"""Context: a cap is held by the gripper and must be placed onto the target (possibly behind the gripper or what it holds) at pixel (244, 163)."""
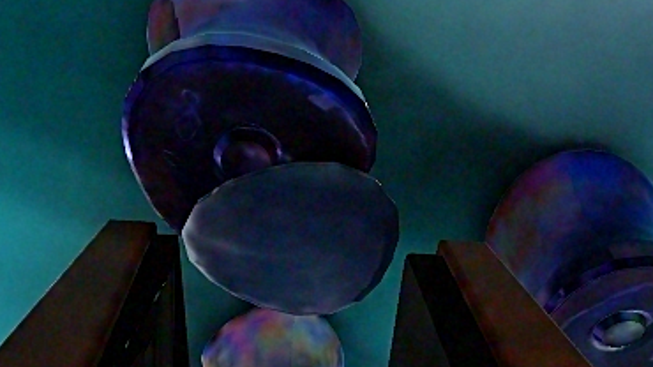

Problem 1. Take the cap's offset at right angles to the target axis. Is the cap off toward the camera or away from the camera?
away from the camera
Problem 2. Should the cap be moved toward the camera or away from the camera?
toward the camera
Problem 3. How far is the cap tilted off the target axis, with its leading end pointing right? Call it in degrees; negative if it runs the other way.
1.3
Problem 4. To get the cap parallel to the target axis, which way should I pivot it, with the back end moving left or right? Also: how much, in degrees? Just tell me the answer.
1.3° right
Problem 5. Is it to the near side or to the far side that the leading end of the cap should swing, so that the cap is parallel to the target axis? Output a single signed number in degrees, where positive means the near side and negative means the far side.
-4.1
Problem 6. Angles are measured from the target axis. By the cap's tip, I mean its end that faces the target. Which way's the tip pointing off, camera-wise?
Toward the camera.
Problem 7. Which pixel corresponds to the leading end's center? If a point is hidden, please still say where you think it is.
(295, 239)
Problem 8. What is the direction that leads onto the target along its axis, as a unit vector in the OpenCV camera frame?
[0.01, -0.69, 0.73]
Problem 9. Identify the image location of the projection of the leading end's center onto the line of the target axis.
(243, 186)
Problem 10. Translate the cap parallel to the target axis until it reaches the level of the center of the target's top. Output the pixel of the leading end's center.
(294, 216)
